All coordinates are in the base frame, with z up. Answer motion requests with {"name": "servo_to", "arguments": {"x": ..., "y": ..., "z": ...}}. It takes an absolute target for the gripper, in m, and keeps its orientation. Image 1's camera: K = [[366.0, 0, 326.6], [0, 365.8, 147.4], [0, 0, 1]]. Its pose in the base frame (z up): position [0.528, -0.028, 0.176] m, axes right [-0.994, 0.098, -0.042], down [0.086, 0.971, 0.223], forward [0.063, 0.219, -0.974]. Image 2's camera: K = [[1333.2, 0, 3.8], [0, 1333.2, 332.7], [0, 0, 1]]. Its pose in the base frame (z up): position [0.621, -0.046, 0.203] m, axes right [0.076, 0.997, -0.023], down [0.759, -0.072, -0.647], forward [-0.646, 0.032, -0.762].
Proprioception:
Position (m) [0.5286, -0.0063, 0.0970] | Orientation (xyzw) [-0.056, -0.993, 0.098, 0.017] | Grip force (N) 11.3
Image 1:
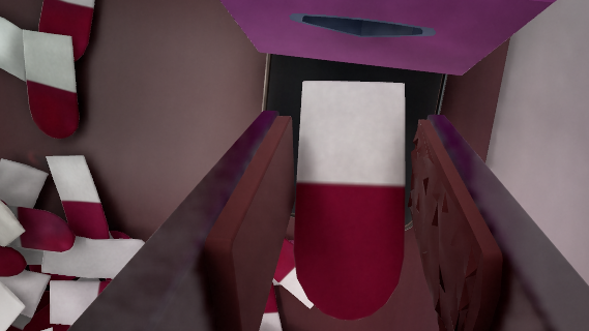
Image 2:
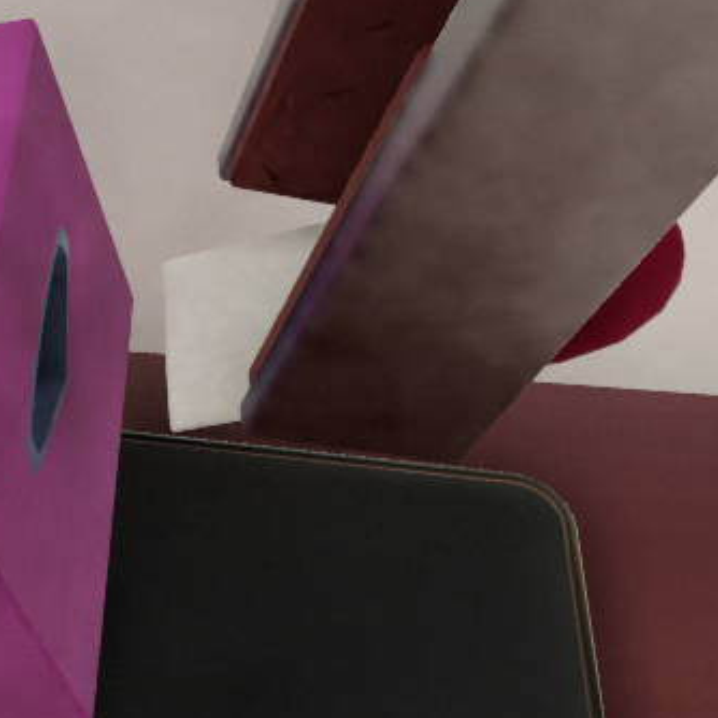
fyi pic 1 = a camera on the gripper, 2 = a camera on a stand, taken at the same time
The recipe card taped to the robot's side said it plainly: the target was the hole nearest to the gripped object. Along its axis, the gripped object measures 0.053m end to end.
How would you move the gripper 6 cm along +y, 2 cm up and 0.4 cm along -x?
{"name": "servo_to", "arguments": {"x": 0.5246, "y": 0.0537, "z": 0.1170}}

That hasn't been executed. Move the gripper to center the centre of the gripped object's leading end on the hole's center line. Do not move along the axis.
{"name": "servo_to", "arguments": {"x": 0.5284, "y": -0.0063, "z": 0.0973}}
